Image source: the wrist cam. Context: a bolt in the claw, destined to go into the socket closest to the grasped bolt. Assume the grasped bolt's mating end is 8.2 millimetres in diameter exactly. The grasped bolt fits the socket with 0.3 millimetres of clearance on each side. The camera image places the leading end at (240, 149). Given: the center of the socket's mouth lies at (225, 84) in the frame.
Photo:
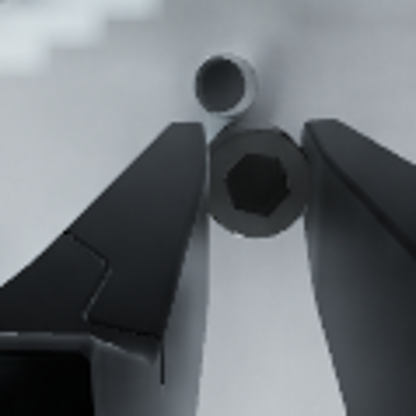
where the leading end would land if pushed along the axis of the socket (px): (240, 148)

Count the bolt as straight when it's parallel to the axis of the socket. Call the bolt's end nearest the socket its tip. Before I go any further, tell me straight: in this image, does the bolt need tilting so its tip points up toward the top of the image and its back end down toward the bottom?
No

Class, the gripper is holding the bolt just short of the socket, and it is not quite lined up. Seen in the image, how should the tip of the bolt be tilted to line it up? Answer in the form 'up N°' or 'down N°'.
down 4.7°

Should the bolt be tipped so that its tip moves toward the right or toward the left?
Its tip should move toward the left.

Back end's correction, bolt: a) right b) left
a

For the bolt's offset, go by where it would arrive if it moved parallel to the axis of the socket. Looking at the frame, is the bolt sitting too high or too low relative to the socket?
Too low

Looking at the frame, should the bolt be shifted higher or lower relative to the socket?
Higher
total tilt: 5.3°
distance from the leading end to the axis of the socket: 9.5 mm
